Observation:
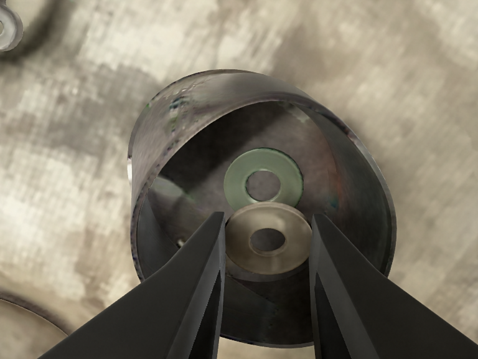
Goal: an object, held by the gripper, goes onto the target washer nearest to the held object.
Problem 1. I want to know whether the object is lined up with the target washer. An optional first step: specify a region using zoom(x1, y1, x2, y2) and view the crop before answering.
zoom(130, 90, 380, 340)
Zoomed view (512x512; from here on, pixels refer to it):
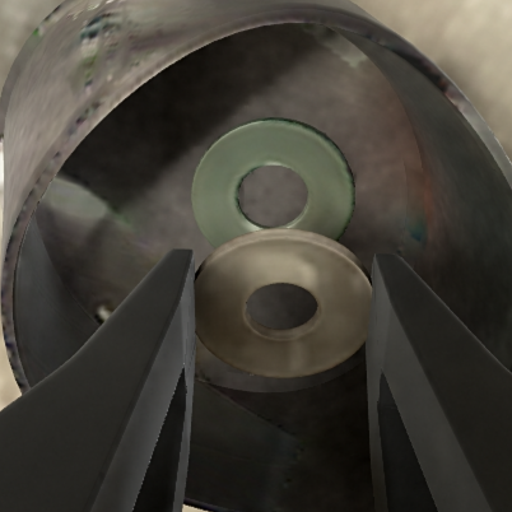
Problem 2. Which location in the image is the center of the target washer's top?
(273,198)
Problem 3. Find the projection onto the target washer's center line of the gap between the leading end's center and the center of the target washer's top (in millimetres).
33 mm
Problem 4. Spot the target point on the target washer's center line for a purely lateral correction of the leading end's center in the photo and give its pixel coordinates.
(278,300)
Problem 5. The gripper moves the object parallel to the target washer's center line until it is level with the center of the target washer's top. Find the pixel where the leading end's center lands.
(275,199)
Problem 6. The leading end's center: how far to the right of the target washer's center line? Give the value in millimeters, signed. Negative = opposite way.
0
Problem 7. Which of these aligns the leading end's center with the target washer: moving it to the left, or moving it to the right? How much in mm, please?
0 mm
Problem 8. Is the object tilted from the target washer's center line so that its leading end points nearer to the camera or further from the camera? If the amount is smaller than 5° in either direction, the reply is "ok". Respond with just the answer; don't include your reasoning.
nearer
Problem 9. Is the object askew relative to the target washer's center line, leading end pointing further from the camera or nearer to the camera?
nearer
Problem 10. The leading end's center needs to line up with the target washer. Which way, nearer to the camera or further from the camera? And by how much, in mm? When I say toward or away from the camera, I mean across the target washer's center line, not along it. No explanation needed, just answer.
0 mm
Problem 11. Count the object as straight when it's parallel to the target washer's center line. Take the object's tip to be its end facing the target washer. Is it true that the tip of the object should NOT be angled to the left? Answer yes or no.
no
